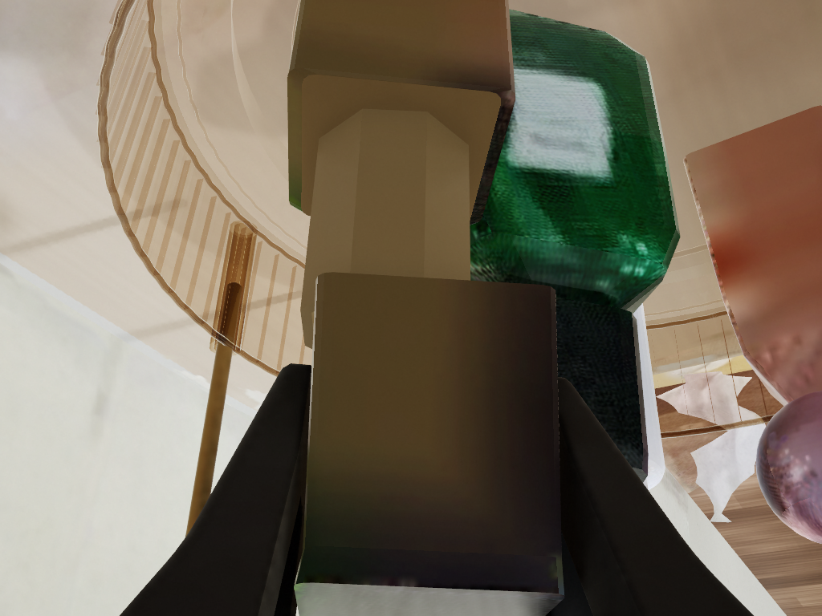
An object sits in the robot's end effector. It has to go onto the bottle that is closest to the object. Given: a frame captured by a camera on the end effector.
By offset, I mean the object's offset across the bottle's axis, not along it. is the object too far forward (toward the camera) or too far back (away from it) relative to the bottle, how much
too far forward, 3.0 mm
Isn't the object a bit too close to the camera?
Yes
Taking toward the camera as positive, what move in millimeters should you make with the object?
-3.0 mm
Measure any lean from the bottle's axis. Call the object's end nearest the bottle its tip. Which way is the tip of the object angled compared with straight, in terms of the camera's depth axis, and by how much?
Toward the camera, 3°
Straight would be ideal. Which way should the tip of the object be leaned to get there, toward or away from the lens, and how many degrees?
Away from the lens, 3°
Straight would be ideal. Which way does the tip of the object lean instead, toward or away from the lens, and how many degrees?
Toward the lens, 3°
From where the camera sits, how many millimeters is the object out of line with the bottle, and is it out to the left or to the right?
5.4 mm, to the right
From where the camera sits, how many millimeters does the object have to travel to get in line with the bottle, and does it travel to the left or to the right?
5.4 mm, to the left
